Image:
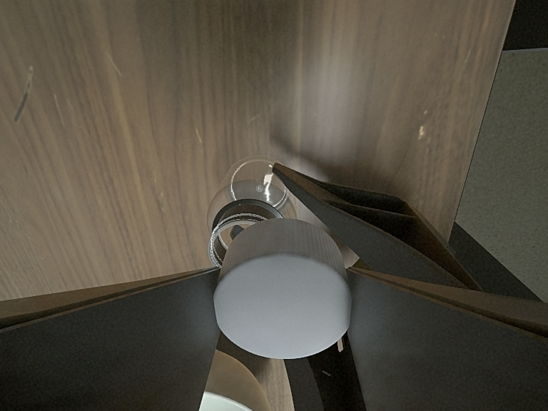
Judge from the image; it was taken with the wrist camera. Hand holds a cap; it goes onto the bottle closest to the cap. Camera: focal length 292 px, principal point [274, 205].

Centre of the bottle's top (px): [245, 254]
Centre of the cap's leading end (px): [285, 270]
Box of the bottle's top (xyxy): [207, 220, 283, 284]
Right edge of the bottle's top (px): [284, 258]
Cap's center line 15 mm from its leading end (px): [285, 305]
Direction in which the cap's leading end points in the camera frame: [0.03, -0.44, 0.90]
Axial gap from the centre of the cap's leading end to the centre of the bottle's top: 29.1 mm
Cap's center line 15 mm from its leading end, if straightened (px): [285, 305]
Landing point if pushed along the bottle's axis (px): [285, 224]
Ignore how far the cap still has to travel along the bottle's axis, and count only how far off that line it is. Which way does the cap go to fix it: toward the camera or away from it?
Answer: Away from the camera, 16.5 mm.
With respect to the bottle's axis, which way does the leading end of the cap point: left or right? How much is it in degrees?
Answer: 0°
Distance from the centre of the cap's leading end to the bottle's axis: 22.3 mm
